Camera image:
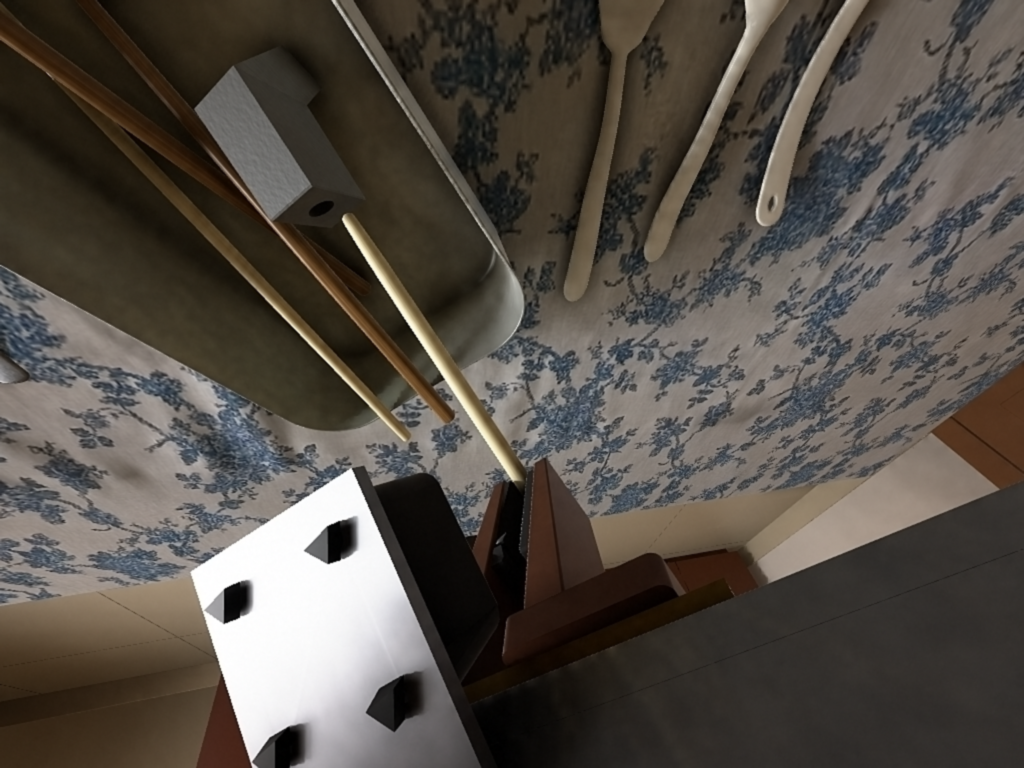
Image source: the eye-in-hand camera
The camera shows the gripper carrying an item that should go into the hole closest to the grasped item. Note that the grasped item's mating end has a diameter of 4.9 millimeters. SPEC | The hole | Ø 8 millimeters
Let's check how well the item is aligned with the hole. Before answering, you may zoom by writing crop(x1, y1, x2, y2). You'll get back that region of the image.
crop(270, 160, 410, 300)
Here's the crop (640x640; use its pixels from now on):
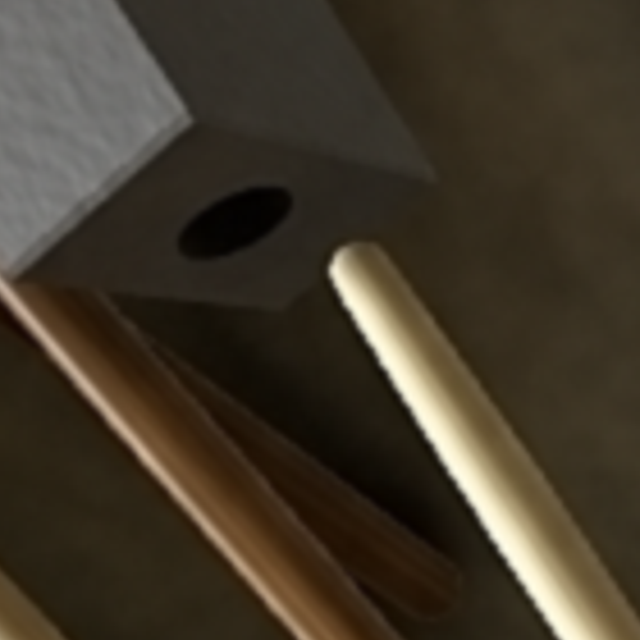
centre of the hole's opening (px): (235, 223)
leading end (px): (351, 255)
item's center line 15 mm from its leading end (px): (482, 452)
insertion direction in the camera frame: [-0.51, -0.84, -0.18]
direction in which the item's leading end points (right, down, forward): [-0.55, -0.83, -0.07]
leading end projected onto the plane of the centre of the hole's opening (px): (306, 186)
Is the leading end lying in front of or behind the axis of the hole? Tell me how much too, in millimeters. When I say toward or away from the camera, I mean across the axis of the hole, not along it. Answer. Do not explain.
0.1 mm behind
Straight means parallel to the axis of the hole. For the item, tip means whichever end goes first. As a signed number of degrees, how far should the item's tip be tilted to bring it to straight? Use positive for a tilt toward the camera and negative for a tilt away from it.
+7°
